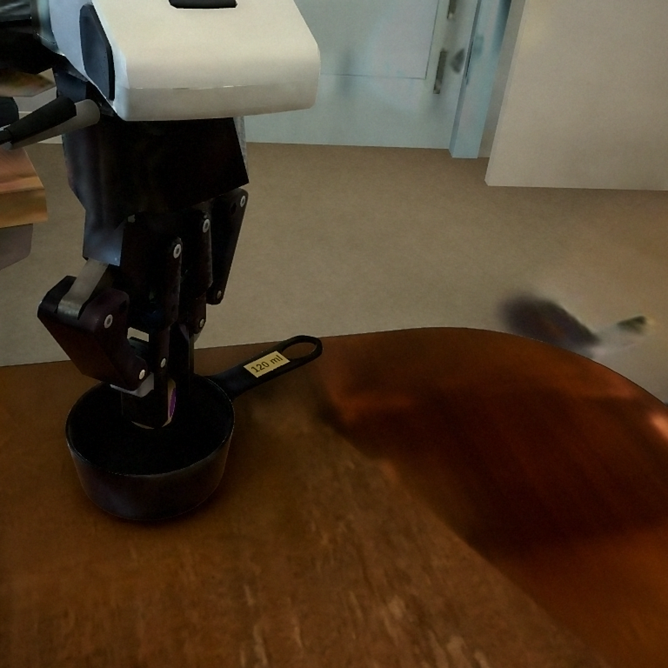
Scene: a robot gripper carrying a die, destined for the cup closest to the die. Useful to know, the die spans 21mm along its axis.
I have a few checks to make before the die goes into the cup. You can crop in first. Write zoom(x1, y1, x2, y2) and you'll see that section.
zoom(30, 300, 290, 560)
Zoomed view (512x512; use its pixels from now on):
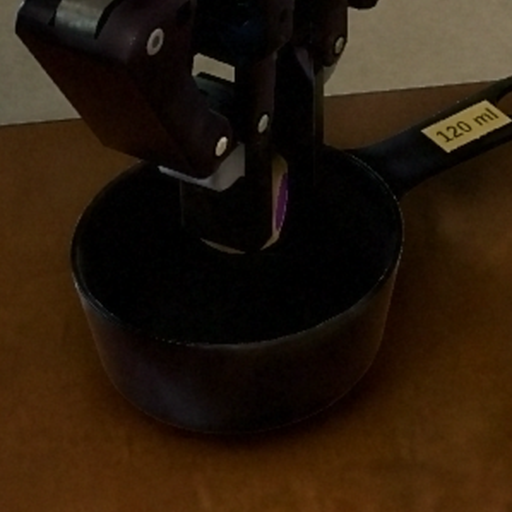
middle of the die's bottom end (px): (240, 227)
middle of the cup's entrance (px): (239, 232)
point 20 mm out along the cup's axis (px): (237, 173)
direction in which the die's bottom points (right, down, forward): [-0.12, 0.79, 0.60]
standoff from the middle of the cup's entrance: 1.8 mm
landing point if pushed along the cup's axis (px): (241, 232)
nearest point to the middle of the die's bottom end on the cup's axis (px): (239, 227)
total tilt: 1°
